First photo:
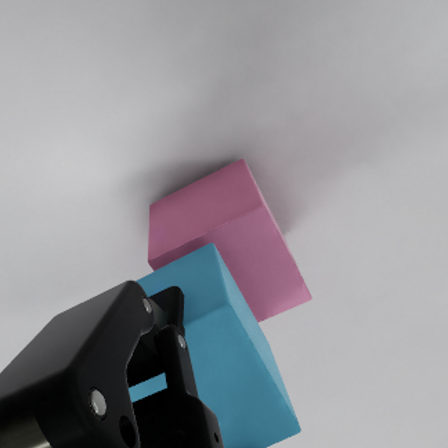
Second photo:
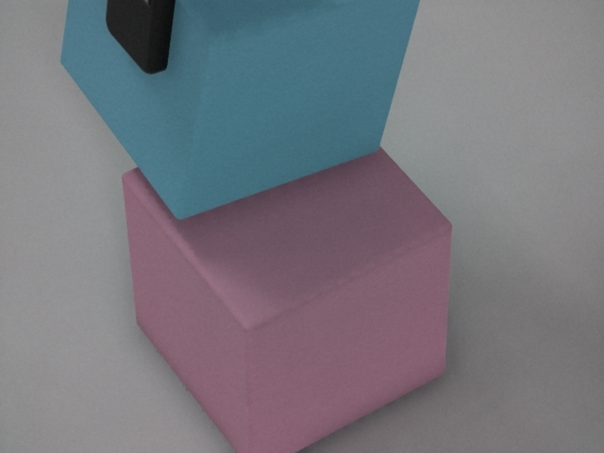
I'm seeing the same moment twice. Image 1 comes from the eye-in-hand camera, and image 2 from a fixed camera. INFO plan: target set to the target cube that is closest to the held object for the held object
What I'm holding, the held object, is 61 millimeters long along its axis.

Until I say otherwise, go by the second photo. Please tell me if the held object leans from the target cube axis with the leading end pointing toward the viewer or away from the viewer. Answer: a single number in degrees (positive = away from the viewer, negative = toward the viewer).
-1
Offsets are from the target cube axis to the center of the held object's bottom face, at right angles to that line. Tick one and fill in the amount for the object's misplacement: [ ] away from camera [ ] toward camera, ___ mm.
Away from camera, 23 mm
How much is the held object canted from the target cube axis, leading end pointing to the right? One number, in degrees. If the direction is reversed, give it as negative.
-11
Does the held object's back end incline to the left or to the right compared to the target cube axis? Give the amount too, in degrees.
11 deg right
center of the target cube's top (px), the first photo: (232, 281)
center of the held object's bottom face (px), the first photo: (185, 320)
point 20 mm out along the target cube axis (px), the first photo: (238, 307)
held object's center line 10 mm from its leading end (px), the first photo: (186, 331)
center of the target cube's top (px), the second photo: (285, 197)
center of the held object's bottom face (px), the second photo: (218, 107)
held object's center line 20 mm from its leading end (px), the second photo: (230, 50)
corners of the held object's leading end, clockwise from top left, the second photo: (57, 62), (256, 1), (380, 152), (177, 223)
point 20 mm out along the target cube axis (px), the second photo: (283, 143)
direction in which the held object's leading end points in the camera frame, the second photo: [-0.17, 0.67, 0.72]
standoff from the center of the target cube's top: 10 mm
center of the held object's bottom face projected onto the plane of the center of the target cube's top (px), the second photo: (220, 135)
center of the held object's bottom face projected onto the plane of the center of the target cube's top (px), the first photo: (184, 307)
